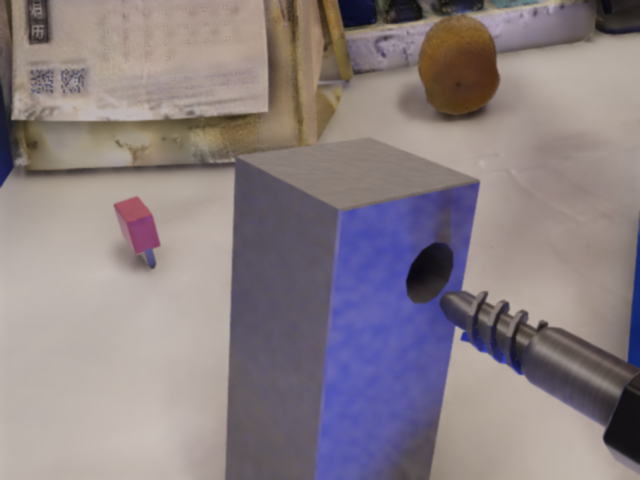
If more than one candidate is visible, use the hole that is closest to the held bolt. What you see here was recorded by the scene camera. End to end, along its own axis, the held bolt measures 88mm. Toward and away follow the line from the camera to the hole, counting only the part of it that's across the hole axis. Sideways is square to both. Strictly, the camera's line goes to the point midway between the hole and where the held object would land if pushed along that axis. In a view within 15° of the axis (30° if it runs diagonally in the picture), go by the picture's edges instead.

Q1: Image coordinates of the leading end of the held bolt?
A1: [444, 299]

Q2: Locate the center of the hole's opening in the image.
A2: [430, 273]

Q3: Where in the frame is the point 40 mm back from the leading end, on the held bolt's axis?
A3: [600, 385]

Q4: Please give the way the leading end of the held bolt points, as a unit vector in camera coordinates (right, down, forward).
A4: [-0.63, -0.36, 0.69]

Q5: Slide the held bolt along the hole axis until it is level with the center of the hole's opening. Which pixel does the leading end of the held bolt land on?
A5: [435, 293]

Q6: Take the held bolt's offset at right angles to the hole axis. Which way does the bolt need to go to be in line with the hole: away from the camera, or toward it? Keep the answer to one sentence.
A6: It needs to go toward the camera.

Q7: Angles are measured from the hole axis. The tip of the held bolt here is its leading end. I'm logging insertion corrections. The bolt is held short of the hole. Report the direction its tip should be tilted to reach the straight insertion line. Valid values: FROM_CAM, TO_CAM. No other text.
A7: FROM_CAM

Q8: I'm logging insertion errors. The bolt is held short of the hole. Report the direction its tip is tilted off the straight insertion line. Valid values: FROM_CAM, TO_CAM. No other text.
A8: TO_CAM
